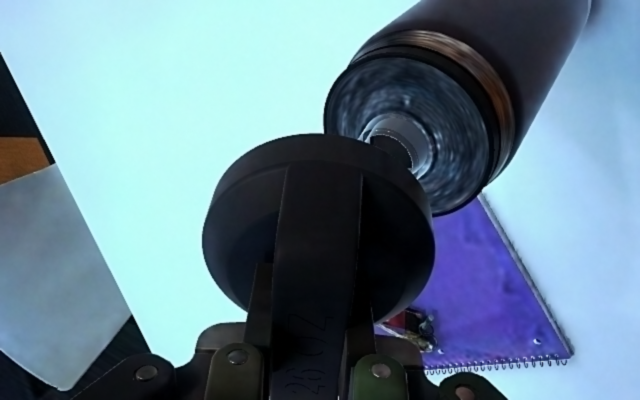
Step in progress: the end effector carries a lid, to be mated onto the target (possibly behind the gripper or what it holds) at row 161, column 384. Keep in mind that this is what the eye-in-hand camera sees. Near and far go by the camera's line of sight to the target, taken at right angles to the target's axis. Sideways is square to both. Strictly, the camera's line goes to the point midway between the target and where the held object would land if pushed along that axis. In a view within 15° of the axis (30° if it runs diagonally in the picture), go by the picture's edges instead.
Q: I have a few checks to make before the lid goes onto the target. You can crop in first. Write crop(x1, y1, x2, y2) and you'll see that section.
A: crop(110, 30, 480, 400)
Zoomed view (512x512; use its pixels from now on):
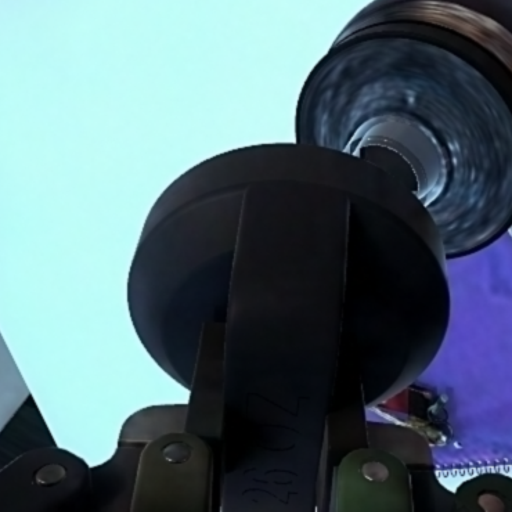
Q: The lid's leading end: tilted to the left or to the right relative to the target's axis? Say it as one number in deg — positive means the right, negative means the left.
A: -23
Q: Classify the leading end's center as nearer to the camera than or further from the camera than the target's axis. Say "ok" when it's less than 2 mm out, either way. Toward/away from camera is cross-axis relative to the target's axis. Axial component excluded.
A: further
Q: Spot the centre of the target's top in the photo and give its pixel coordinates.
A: [380, 181]
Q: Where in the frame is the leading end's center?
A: [291, 272]
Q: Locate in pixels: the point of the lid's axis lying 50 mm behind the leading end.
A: [274, 438]
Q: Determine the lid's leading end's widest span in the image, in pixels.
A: 307 px
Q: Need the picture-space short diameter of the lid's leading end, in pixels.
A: 231 px
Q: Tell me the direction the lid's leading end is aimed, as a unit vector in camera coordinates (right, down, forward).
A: [0.07, -0.62, 0.78]
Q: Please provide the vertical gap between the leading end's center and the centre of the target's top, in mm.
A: 47.5 mm
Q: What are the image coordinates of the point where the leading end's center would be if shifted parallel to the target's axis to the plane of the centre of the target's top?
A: [370, 183]
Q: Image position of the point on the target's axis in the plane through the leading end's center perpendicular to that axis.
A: [301, 271]
